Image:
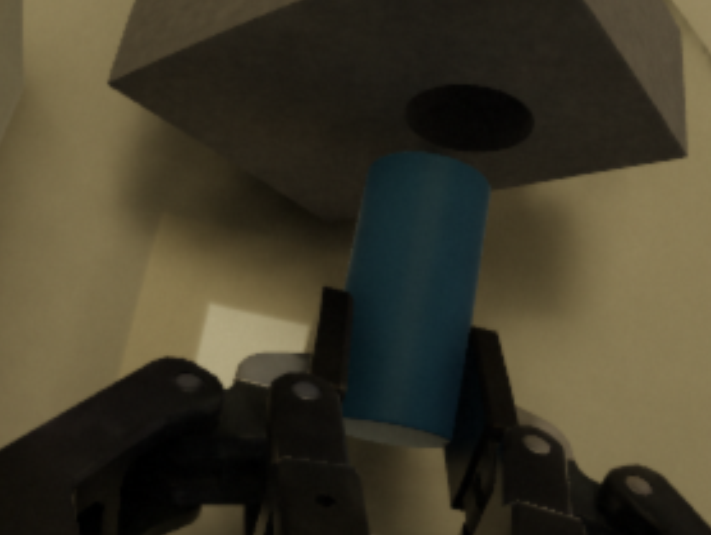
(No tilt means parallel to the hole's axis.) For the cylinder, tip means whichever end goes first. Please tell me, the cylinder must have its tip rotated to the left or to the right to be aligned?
To the left.
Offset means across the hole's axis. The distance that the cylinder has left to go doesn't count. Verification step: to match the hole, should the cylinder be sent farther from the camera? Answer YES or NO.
NO
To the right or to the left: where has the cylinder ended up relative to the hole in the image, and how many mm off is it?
To the left, 7.7 mm
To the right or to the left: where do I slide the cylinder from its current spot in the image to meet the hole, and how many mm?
To the right, 7.7 mm
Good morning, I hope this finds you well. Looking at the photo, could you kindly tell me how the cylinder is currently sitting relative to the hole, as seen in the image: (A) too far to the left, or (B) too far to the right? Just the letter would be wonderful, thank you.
A
